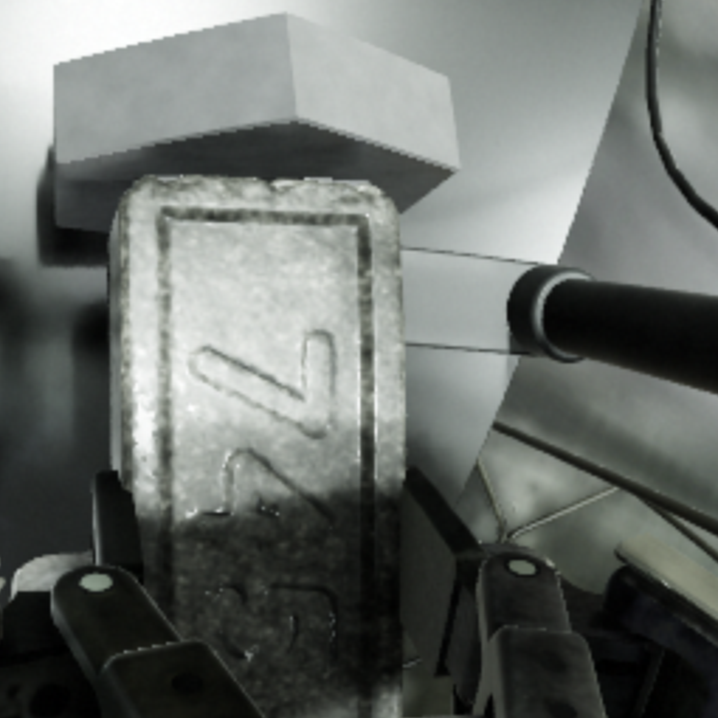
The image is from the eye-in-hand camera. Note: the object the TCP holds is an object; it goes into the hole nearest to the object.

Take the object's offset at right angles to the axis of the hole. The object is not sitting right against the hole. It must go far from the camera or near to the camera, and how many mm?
Far from the camera, by 32 mm.
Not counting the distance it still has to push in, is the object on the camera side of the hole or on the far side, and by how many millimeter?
On the camera side, 32 mm.
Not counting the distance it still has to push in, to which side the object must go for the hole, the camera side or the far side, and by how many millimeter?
To the far side, 32 mm.
